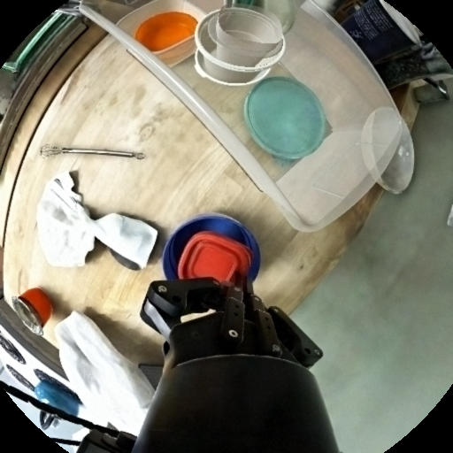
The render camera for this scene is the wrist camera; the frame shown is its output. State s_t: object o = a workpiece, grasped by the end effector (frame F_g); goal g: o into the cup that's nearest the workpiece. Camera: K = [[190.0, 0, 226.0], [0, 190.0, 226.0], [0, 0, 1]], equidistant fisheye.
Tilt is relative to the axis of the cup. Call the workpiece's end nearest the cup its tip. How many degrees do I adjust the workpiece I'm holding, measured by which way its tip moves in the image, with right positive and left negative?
-11°

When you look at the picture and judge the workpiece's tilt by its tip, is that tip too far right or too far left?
The tip is too far right.

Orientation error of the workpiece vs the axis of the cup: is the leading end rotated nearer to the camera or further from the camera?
further

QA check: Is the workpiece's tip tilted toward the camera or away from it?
The tip is tilted 6° away from the camera.

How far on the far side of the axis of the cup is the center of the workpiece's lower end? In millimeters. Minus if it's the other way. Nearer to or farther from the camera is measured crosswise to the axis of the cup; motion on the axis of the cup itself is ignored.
-4
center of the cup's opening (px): (212, 265)
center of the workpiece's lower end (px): (215, 265)
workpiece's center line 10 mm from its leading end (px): (214, 269)
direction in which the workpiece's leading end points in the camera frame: [0.06, -0.18, 0.98]
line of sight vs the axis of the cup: 27°
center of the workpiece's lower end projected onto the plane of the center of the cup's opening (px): (215, 262)
